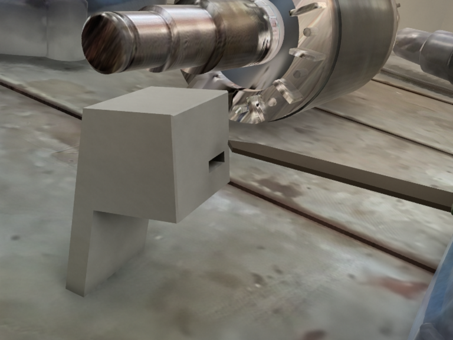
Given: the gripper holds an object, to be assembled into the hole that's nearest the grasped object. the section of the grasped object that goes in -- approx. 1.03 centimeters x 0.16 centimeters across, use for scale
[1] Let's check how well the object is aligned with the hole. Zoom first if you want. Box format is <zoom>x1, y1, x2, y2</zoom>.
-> <zoom>160, 0, 360, 200</zoom>
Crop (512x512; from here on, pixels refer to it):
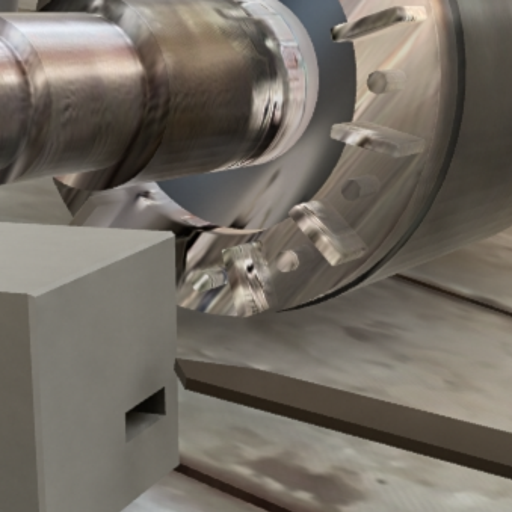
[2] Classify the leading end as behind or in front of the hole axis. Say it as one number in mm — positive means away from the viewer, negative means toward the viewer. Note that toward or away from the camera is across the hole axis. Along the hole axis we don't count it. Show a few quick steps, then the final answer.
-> Leading end at (171,365), hole at (145,414)
Gap along the axis ≈ 4.2 mm
Pushed straight in, it lands at (141,362)
Its miss has a component of 9.2 px toward the viewer
Scale that way ≈ 3.09 px/mm
Offset = 9.2 / 3.09 = 3.0 mm
Answer: -3.0
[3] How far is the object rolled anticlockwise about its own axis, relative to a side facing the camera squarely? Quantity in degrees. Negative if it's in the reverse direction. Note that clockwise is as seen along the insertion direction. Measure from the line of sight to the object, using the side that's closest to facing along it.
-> +19
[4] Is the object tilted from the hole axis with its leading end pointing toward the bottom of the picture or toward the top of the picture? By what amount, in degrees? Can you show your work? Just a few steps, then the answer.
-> Leading end at (171,365)
30 mm back along its center line: (399,425)
If it were straight, that would be at (403,387)
The difference has a component of 38.2 px toward the bottom of the picture
At about 8.33 px/mm, that's 38.2 / 8.33 = 4.6 mm
Its back end leans asin(4.6 / 30) = 9° that way, so its leading end points toward the top of the picture
Answer: 9 deg up
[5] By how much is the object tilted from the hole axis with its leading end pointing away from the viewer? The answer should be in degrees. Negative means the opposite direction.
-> -4
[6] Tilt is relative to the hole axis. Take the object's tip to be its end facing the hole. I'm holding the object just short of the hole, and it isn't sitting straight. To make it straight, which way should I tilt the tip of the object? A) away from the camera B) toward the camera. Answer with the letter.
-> A
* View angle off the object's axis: 71 deg
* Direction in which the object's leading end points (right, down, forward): [-0.91, -0.26, 0.31]
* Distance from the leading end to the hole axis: 7.2 mm
